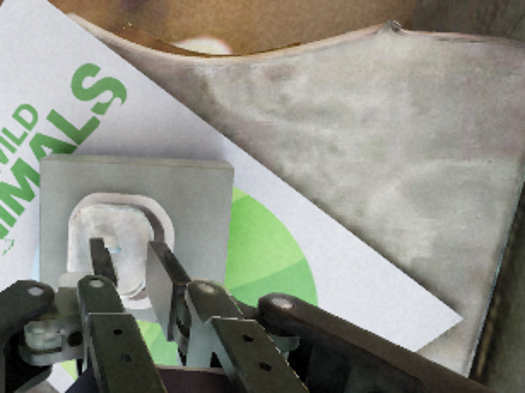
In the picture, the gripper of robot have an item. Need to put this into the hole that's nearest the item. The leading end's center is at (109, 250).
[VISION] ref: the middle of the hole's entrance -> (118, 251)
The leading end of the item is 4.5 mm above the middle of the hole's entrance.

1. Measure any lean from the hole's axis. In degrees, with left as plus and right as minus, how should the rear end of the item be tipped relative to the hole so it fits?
+13°

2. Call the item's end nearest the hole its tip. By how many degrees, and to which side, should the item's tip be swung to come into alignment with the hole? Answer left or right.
13 degrees, right

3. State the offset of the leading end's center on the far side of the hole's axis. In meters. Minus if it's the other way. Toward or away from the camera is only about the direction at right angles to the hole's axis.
-0.0006
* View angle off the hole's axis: 21°
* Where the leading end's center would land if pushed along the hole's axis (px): (110, 246)
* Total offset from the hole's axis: 0.0036 m
